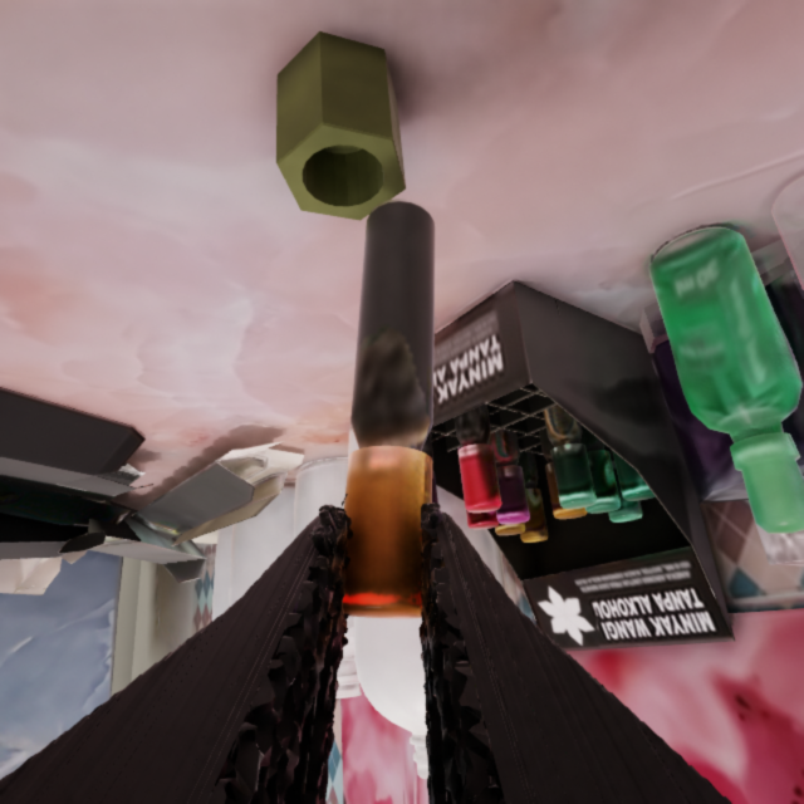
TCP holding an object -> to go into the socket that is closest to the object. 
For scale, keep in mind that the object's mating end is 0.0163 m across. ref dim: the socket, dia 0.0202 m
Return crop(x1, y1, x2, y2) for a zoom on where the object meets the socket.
crop(140, 0, 610, 470)
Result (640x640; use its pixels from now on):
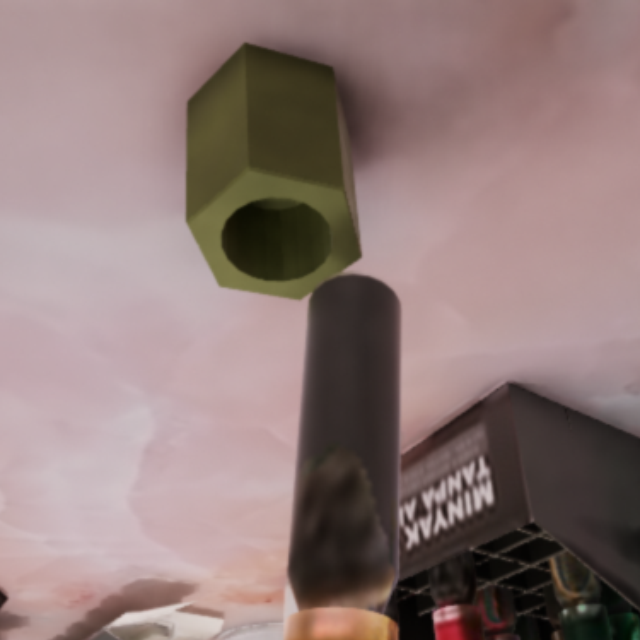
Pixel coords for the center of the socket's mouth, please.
[277, 242]
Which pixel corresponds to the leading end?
[355, 303]
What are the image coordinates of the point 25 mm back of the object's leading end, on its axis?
[349, 424]
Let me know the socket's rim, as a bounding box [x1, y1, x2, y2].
[221, 197, 333, 281]
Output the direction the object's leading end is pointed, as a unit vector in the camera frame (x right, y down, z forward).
[0.04, -0.91, 0.42]
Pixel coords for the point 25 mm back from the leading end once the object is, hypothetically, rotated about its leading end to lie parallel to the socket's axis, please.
[367, 427]
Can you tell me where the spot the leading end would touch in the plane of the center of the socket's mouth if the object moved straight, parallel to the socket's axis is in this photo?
[348, 233]
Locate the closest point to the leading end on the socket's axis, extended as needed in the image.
[280, 312]
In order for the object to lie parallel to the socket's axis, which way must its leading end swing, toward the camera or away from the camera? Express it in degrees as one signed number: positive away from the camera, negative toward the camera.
-2
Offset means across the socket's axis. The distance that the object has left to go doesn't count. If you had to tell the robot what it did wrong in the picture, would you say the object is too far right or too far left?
I'd say it's too far right.
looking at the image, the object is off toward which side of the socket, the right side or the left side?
the right side
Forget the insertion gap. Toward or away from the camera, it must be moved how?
Away from the camera
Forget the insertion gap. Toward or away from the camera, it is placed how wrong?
Too much toward the camera
